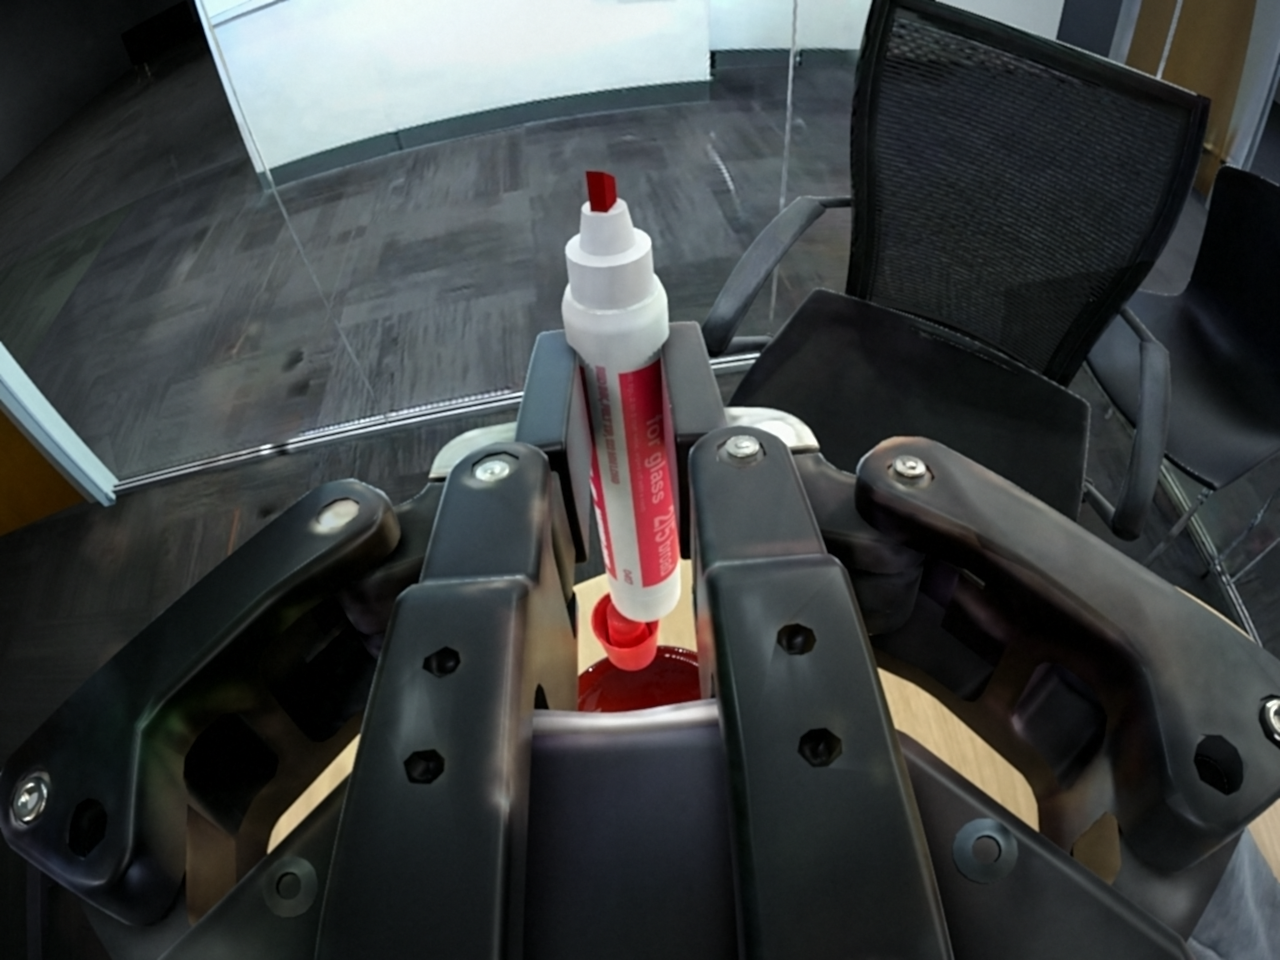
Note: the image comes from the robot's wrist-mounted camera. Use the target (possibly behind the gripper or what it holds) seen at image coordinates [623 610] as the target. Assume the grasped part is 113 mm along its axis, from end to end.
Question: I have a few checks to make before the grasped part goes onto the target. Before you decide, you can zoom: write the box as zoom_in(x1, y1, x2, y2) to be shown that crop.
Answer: zoom_in(600, 520, 740, 660)
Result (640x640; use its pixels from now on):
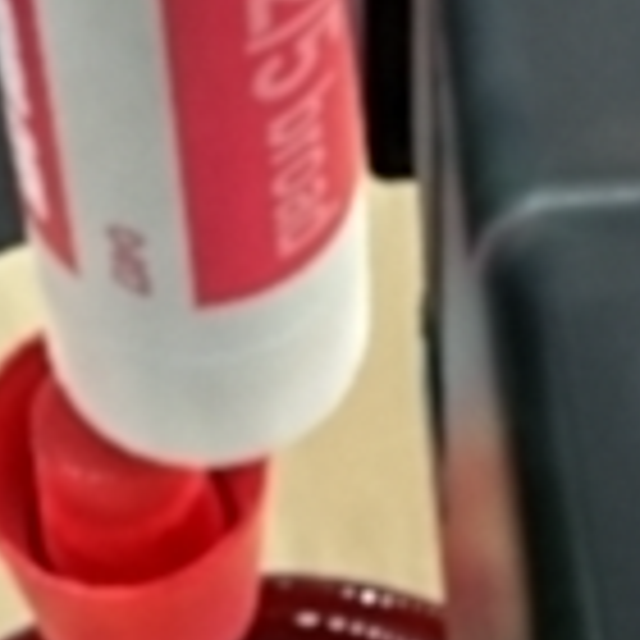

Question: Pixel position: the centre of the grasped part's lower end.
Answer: (208, 331)

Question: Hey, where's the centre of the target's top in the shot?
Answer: (106, 412)

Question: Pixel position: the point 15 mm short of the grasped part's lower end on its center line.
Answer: (193, 189)

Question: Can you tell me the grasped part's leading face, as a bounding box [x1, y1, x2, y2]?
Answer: [52, 199, 366, 470]

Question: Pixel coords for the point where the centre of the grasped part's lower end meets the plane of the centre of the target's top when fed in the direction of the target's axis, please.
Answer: (212, 353)

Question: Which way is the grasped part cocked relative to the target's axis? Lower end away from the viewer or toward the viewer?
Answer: toward

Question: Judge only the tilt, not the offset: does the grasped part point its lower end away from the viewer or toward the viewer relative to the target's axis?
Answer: toward

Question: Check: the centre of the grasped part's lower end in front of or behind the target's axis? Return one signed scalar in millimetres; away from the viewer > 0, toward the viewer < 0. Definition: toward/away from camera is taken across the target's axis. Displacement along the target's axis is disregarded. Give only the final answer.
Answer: 2.6

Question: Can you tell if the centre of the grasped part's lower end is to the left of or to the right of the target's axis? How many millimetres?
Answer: 6.6 mm right
